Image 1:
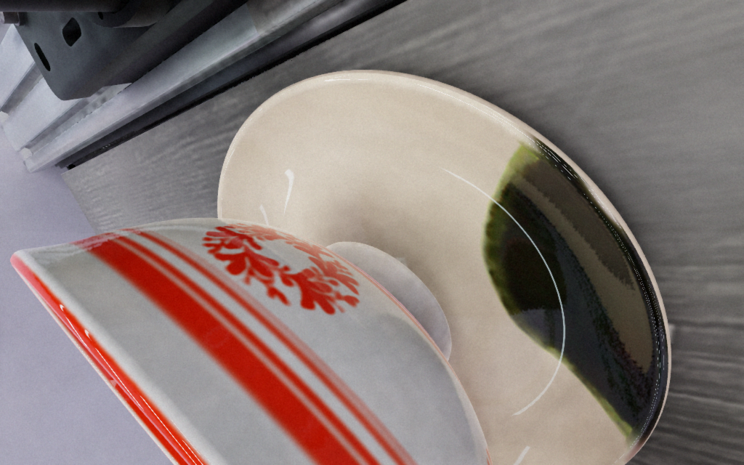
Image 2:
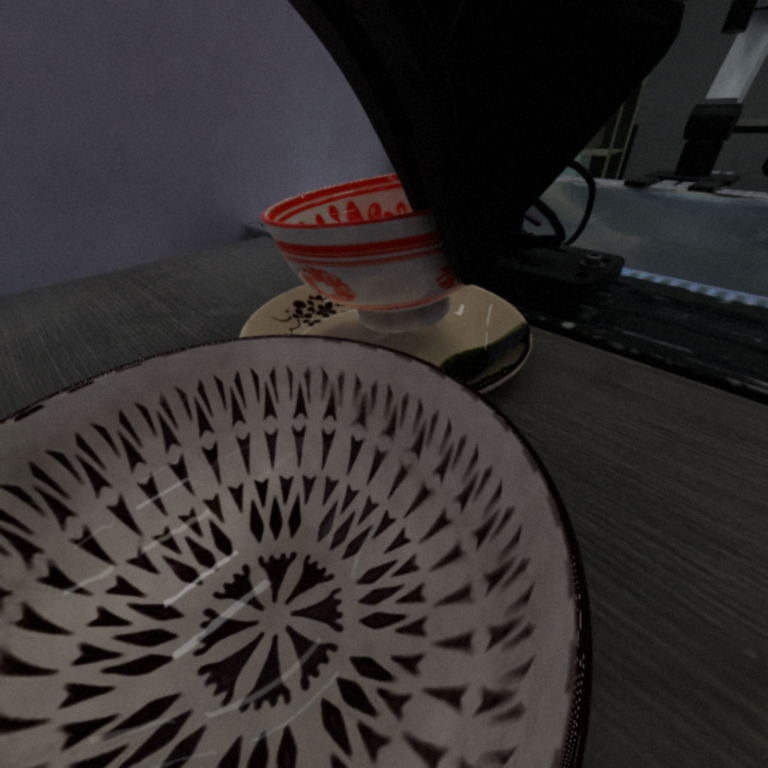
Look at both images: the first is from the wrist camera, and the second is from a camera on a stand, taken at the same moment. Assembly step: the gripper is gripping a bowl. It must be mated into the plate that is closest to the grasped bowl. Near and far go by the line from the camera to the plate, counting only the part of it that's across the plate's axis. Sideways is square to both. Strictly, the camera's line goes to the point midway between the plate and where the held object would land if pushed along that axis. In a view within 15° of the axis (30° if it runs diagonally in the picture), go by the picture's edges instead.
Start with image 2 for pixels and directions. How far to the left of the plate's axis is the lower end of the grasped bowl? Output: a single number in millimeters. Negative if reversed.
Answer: -11.2
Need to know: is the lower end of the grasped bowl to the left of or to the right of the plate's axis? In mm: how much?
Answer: right, 11.2 mm
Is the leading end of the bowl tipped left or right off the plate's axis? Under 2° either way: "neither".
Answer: right
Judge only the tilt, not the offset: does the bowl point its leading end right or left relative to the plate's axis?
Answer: right
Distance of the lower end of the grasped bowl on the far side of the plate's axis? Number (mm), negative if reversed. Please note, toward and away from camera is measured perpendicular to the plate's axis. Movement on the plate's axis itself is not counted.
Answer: +1.1
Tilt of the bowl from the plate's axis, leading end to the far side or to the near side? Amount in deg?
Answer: near side, 1°
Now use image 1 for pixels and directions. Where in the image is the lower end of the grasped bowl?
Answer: [380, 307]
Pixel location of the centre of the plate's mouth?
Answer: [376, 320]
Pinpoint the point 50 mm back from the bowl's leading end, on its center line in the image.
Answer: [248, 453]
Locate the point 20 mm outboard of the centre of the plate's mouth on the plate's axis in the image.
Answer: [340, 361]
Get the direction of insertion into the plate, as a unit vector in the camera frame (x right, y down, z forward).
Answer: [0.53, -0.43, 0.73]
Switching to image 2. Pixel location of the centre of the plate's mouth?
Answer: [383, 321]
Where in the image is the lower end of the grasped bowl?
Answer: [404, 312]
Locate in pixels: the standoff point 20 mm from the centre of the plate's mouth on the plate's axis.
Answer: [382, 285]
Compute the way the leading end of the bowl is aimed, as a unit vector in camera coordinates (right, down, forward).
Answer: [0.15, 0.81, 0.56]
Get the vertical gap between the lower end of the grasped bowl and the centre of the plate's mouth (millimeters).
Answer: 4.3 mm
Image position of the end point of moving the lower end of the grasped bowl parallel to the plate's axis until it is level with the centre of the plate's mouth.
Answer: [404, 319]
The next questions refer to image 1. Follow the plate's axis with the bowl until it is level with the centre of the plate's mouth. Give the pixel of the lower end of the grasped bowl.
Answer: [387, 299]
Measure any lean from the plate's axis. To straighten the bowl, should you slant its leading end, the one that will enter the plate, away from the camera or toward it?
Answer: away
